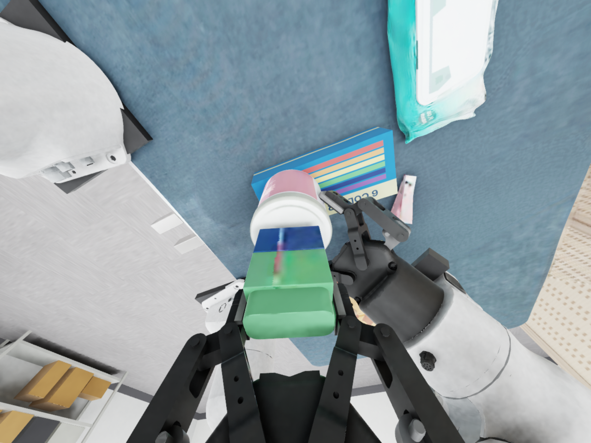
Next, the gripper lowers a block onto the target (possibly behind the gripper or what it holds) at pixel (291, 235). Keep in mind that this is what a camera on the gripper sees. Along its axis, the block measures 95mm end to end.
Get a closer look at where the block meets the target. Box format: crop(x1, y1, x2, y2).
crop(180, 140, 440, 400)
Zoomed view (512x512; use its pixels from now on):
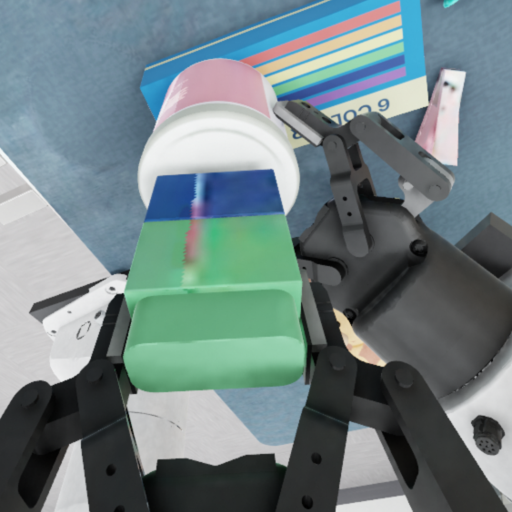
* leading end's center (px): [219, 218]
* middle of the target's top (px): [218, 188]
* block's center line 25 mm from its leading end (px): [219, 249]
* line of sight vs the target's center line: 36.9°
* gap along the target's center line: 15.5 mm
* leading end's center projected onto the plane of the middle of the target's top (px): [219, 200]
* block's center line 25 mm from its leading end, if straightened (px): [218, 251]
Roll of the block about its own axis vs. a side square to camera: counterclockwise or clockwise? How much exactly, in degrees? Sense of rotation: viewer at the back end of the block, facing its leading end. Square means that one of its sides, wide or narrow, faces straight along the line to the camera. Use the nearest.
counterclockwise, 4.1°
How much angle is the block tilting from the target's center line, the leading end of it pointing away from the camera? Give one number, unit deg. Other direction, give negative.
3.4
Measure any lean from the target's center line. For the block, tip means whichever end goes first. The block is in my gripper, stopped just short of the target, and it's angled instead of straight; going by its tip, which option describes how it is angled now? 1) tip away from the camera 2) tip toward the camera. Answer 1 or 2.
1
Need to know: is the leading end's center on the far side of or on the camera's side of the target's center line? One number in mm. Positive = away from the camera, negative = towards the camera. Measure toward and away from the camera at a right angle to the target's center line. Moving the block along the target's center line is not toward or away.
9.1
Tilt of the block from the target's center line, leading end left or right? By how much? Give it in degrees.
left, 1.0°
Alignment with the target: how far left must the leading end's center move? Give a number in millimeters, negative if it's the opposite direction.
0.7
